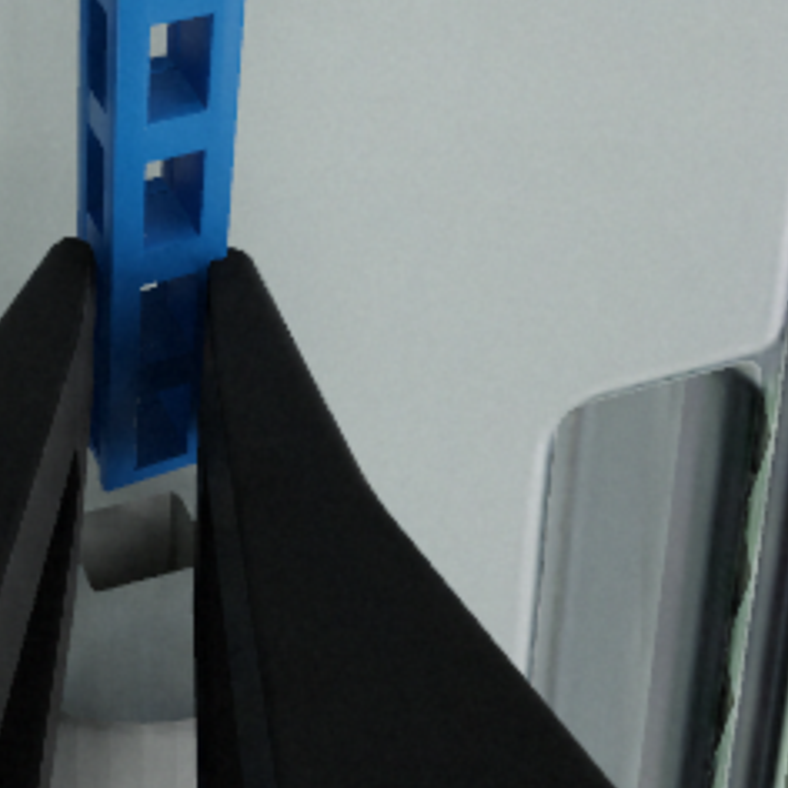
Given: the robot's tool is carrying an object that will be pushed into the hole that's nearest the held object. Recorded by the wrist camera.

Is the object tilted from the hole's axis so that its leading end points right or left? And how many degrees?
0 degrees
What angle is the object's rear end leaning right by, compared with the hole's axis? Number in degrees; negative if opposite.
0
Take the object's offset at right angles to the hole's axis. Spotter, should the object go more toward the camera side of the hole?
No
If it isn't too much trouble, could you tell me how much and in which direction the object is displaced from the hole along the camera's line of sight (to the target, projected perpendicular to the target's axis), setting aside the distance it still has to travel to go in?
3 mm toward the camera
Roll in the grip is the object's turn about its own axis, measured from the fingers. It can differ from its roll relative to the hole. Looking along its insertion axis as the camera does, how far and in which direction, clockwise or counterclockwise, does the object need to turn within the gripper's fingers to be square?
It needs to turn 25° clockwise in the fingers.
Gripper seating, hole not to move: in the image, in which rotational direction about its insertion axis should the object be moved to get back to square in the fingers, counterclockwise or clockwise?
Clockwise
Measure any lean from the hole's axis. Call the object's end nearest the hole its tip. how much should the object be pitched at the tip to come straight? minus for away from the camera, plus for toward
+13°
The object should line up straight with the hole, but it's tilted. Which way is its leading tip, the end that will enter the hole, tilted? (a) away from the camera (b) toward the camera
a
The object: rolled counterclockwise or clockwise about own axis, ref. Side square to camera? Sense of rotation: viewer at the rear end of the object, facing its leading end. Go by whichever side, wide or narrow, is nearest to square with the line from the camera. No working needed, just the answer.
counterclockwise
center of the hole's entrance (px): (137, 539)
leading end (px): (143, 440)
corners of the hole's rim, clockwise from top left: (60, 518), (176, 490), (216, 561), (93, 593)
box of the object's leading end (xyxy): [73, 389, 215, 495]
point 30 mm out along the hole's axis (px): (144, 234)
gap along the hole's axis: 12 mm
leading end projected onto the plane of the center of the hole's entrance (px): (140, 564)
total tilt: 13 degrees
